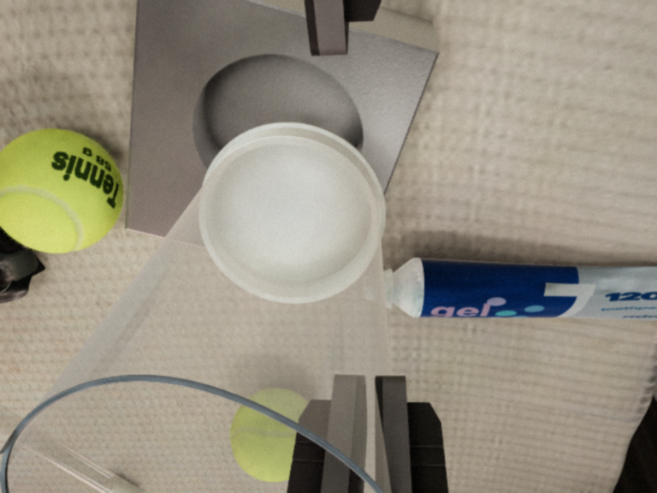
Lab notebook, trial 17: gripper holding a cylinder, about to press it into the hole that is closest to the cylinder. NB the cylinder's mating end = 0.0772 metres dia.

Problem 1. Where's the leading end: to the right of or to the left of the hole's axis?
Right
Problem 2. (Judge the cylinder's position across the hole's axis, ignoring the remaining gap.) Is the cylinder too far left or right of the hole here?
right
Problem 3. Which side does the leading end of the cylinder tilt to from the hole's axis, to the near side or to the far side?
Far side
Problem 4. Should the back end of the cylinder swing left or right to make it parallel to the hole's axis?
Right
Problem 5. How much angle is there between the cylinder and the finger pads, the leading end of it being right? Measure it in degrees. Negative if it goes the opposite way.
-1
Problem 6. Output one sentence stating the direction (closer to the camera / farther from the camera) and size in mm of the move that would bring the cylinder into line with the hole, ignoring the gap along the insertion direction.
Move it 8.4 mm closer to the camera.
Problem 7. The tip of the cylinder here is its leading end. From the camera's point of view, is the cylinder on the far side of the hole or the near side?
The far side
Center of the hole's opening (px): (277, 138)
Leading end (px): (292, 212)
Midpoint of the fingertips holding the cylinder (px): (370, 425)
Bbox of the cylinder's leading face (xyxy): [201, 121, 385, 291]
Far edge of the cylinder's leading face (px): (272, 288)
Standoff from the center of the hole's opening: 42.5 mm
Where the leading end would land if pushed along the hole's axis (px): (303, 161)
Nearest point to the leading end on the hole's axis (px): (263, 187)
